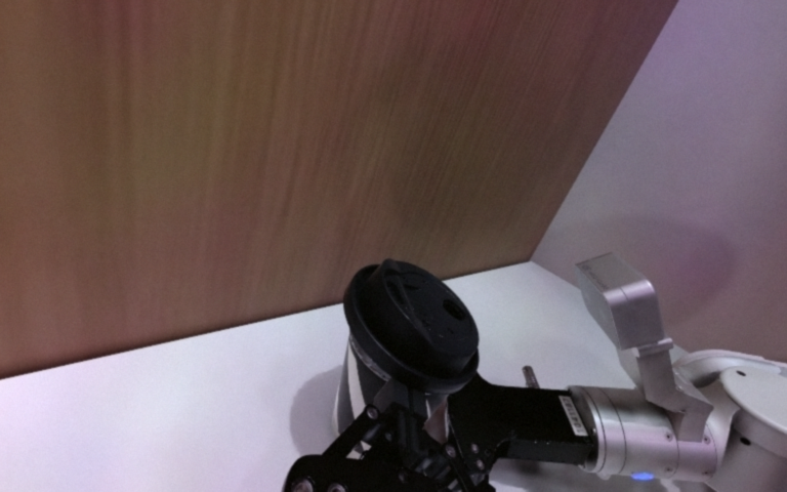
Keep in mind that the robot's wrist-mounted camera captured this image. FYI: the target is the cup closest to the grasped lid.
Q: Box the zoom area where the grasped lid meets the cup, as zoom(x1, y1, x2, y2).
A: zoom(180, 162, 510, 492)
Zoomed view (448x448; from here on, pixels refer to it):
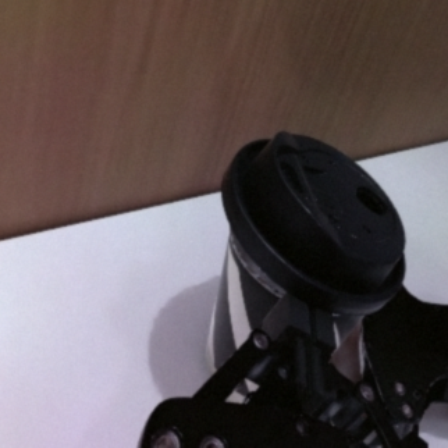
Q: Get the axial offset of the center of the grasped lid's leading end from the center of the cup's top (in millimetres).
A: 26.5 mm
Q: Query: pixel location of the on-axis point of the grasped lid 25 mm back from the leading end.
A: x=343, y=181
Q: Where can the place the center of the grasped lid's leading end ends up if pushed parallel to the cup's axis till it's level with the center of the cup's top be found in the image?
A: x=291, y=263
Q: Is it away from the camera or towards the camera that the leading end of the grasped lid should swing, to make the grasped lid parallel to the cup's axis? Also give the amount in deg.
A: towards, 1 degree
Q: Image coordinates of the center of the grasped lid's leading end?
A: x=311, y=220
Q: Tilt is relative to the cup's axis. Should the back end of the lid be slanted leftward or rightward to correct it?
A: It should be slanted leftward.
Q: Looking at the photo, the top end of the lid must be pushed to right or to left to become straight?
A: left
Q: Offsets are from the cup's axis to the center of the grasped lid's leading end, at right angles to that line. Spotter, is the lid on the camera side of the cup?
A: Yes
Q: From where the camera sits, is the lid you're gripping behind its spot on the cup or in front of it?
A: In front
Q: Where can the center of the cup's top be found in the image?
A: x=311, y=240
